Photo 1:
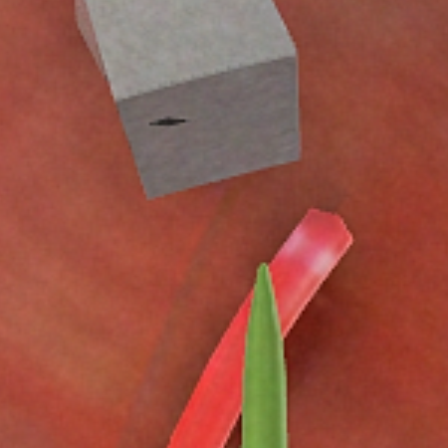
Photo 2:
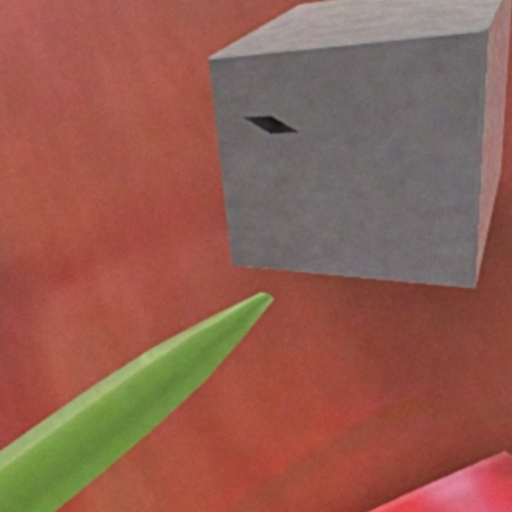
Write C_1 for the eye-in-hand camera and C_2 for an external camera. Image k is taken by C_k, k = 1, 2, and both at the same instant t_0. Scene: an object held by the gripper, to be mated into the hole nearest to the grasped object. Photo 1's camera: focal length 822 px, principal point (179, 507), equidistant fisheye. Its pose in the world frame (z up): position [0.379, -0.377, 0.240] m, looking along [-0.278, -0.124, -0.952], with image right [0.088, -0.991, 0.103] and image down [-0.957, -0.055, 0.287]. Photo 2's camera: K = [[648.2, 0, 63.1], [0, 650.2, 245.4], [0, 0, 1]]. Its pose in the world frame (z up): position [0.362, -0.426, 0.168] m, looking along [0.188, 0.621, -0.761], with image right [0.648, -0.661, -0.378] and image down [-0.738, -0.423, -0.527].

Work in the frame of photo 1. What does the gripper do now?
Tilt the object's rear end 15° right, pivoting on its leading end. Shift the object 7.1 mm left and 8.8 mm closer to the camera. Then slide it straight in.
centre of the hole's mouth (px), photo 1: (168, 122)
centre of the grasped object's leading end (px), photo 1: (263, 263)
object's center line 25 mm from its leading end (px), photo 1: (264, 415)
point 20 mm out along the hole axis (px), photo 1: (199, 218)
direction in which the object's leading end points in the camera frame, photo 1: [0.03, -0.98, 0.20]
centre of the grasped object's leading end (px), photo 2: (268, 294)
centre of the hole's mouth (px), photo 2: (270, 124)
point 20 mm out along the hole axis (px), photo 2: (205, 185)
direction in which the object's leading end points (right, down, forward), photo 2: [0.75, -0.41, 0.52]
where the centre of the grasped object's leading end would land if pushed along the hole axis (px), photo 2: (340, 188)
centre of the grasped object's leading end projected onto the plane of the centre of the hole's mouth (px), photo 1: (220, 139)
